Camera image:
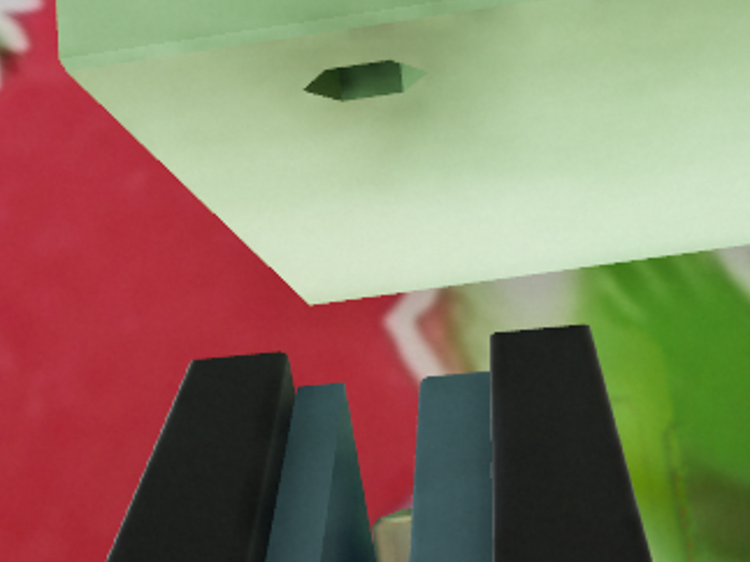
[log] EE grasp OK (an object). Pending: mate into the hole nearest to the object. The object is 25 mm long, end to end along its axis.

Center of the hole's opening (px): (365, 81)
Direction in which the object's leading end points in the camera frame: [-0.14, -0.99, 0.06]
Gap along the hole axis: 21 mm
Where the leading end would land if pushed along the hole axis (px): (372, 107)

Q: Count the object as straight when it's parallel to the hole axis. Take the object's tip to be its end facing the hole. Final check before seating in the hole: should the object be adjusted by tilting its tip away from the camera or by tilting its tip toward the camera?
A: It should be adjusted by tilting its tip 14° away from the camera.

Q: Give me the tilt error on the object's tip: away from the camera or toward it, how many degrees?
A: Toward the camera, 14°

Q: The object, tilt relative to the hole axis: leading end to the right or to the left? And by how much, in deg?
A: 1° left

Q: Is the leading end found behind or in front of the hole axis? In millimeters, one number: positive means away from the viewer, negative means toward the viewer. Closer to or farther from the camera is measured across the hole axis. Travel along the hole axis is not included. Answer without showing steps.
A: +4

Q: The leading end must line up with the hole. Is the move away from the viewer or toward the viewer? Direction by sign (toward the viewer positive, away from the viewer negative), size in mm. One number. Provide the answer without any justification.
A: +4
